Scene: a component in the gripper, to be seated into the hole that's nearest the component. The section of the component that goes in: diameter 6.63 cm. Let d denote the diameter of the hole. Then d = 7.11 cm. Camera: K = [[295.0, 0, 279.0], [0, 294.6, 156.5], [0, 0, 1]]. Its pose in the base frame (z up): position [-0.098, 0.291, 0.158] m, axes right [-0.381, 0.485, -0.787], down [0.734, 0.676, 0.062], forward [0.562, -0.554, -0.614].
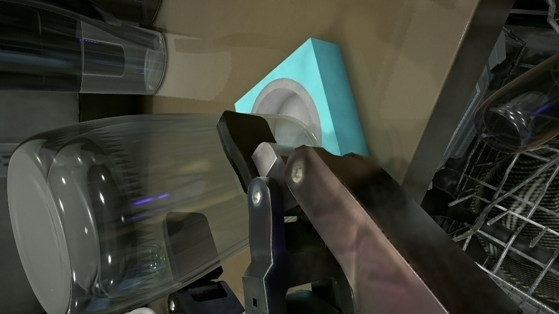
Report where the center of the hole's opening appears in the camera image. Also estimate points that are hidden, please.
[279, 138]

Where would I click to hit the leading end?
[281, 165]

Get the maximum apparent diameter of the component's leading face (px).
102

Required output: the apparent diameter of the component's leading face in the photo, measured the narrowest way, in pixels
81

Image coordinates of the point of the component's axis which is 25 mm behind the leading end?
[256, 172]

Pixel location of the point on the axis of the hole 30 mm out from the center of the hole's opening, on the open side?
[243, 139]

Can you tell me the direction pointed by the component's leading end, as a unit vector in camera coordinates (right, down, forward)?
[0.58, -0.14, 0.80]

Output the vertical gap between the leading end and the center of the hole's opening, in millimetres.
15.5

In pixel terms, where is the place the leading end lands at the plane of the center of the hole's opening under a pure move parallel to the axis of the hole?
[299, 163]

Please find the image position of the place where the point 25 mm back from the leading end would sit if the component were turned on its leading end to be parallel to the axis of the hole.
[247, 168]

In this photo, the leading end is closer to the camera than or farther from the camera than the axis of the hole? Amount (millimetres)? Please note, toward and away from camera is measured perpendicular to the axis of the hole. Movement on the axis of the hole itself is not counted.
20.6 mm closer

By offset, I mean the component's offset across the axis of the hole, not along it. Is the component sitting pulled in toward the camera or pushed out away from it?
Pulled in toward the camera, 20.6 mm.

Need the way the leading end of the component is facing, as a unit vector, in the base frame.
[0.13, -0.26, -0.96]

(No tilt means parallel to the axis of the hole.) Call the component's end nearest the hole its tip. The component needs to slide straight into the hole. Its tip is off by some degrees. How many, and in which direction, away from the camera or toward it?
16 degrees, away from the camera.

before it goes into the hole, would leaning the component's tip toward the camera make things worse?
no

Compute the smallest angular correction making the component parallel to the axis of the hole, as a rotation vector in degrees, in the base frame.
[15, 7, 0]
